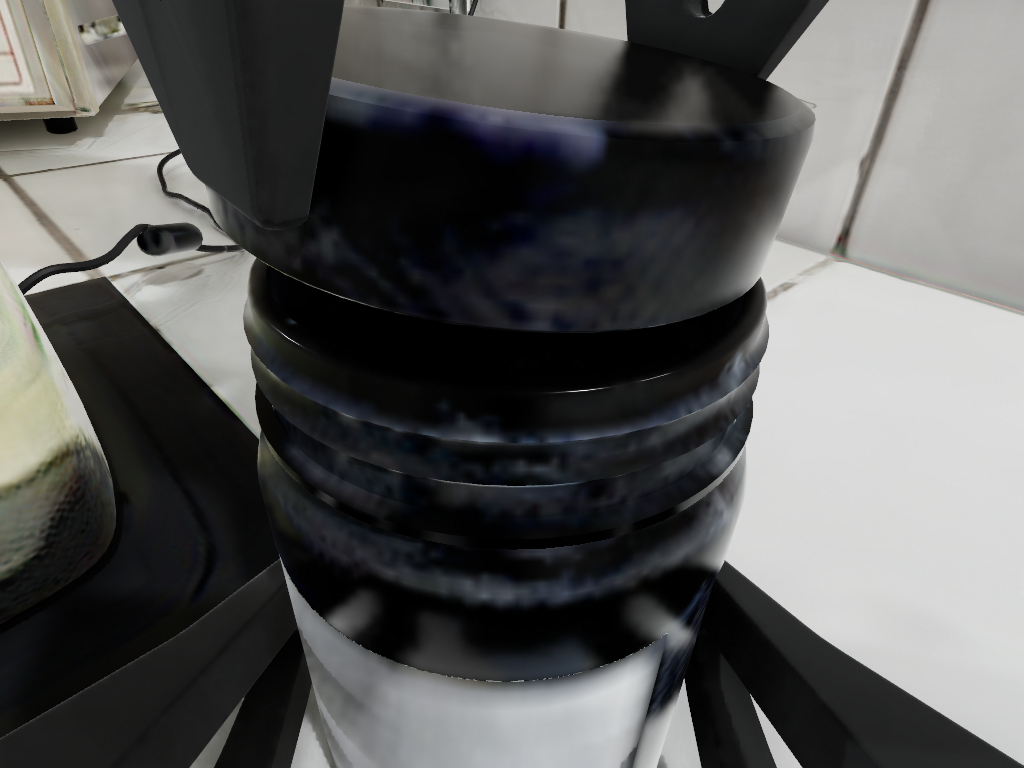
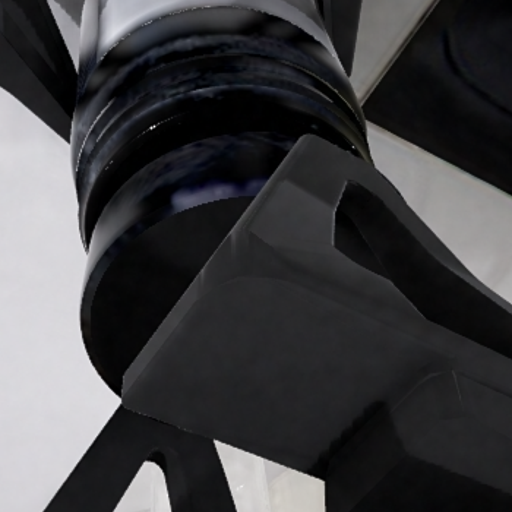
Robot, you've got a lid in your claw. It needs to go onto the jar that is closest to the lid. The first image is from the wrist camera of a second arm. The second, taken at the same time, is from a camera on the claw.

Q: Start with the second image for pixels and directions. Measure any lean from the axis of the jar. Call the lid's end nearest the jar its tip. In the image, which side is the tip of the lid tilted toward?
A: Right

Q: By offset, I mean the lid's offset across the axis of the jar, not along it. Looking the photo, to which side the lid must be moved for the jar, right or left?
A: Left

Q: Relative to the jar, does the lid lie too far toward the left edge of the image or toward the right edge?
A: It lies too far toward the right edge.

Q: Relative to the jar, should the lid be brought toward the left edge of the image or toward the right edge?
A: It should be brought toward the left edge.

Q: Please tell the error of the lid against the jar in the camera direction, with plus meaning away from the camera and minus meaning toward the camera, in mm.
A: +8 mm

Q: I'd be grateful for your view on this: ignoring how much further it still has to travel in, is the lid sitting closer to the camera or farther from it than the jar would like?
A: farther

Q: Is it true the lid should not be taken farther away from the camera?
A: Yes
